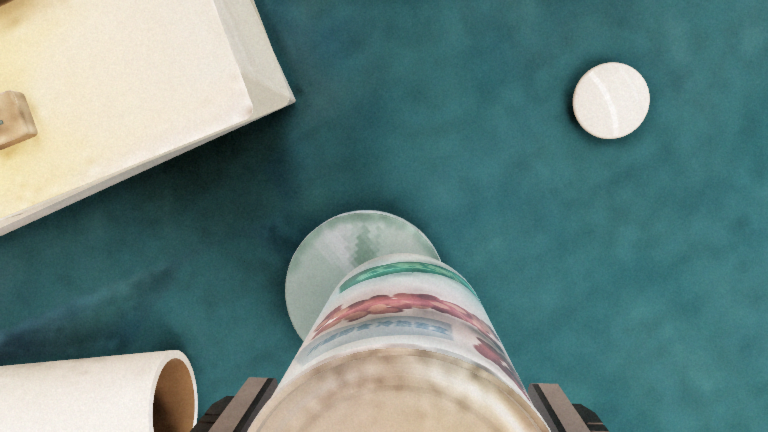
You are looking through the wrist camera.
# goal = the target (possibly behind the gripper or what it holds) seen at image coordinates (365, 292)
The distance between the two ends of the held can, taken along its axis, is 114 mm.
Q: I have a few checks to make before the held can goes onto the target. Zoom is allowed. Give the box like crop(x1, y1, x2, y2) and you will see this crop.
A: crop(200, 52, 580, 432)
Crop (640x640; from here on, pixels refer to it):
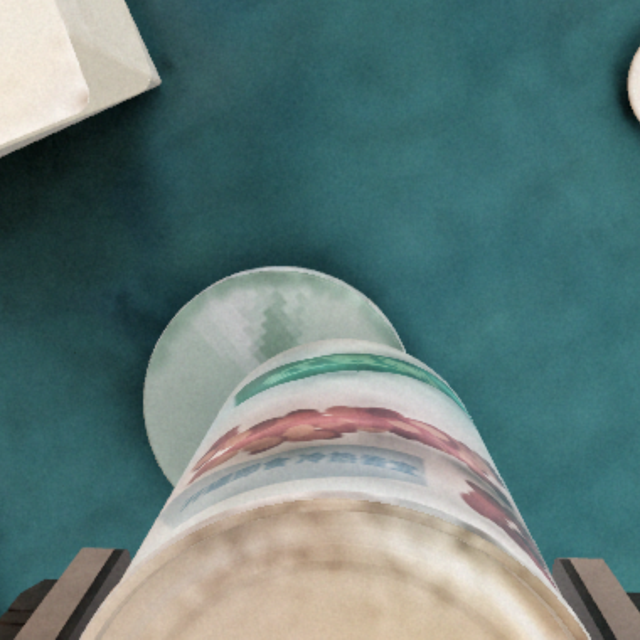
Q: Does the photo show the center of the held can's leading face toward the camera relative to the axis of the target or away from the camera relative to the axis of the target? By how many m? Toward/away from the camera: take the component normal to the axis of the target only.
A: Away, 0.0120 m
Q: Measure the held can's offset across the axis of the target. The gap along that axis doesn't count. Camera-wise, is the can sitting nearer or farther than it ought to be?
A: farther
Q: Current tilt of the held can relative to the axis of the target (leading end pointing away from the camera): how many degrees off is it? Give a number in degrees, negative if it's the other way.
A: 1
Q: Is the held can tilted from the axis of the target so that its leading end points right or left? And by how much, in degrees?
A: 0°
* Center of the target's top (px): (278, 405)
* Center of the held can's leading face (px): (343, 477)
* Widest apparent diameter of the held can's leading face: 281 px
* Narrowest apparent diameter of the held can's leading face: 272 px
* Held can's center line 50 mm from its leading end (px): (342, 560)
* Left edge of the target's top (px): (142, 387)
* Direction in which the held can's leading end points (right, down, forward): [0.04, -0.09, 1.00]
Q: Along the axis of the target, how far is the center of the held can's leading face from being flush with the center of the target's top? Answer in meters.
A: Can't tell exactly when looking along the axis: roughly 0.0000 to 0.0150 m. A look from the side would help.
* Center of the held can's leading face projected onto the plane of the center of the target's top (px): (343, 463)
